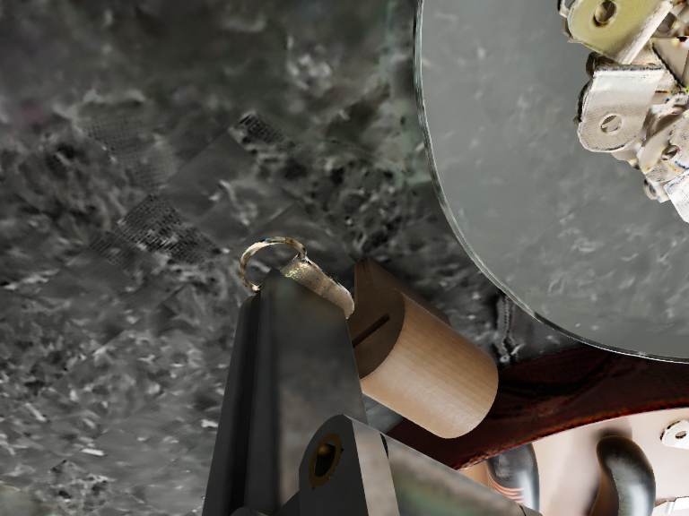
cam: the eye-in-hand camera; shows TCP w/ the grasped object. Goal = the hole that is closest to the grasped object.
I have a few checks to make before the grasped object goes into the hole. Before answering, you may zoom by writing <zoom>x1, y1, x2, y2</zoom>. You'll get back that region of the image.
<zoom>170, 200, 410, 440</zoom>
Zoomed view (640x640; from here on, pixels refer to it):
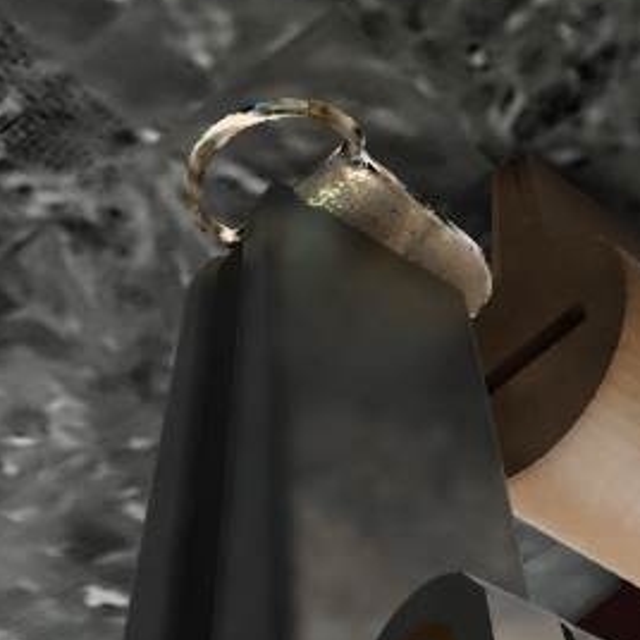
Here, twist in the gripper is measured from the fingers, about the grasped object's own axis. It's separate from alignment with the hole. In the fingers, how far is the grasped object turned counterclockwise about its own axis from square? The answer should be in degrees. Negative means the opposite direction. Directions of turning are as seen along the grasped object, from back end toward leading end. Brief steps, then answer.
Across its leading end, its midline runs from (422, 350) to (502, 293)
Square in the fingers, that would run from (422, 354) to (502, 288)
So it's rolled about 7° clockwise
Final answer: -7
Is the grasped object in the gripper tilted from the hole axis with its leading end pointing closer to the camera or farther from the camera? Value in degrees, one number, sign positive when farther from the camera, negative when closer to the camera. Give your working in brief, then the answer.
Leading end at (462, 322)
30 mm back along its center line: (213, 128)
If it were straight, that would be at (198, 154)
The difference has a component of 2.5 px farther from the camera
At about 3.78 px/mm, that's 2.5 / 3.78 = 0.7 mm
Its back end leans asin(0.7 / 30) = 1° that way, so its leading end points closer to the camera
Final answer: -1
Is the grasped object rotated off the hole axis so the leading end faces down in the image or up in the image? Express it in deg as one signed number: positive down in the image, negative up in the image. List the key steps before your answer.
Leading end at (462, 322)
30 mm back along its center line: (213, 128)
If it were straight, that would be at (198, 154)
The difference has a component of 29.6 px up in the image
At about 11.96 px/mm, that's 29.6 / 11.96 = 2.5 mm
Its back end leans asin(2.5 / 30) = 5° that way, so its leading end points down in the image
Final answer: +5
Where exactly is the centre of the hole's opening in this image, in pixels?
(525, 355)
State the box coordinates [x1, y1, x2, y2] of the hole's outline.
[467, 296, 587, 411]
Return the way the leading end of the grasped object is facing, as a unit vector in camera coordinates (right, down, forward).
[0.70, 0.59, 0.41]
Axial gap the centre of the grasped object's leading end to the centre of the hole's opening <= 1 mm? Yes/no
no
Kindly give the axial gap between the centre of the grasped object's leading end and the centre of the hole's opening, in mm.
7.8 mm
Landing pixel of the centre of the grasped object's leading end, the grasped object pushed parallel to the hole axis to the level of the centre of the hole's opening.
(523, 361)
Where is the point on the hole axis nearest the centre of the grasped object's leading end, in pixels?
(464, 316)
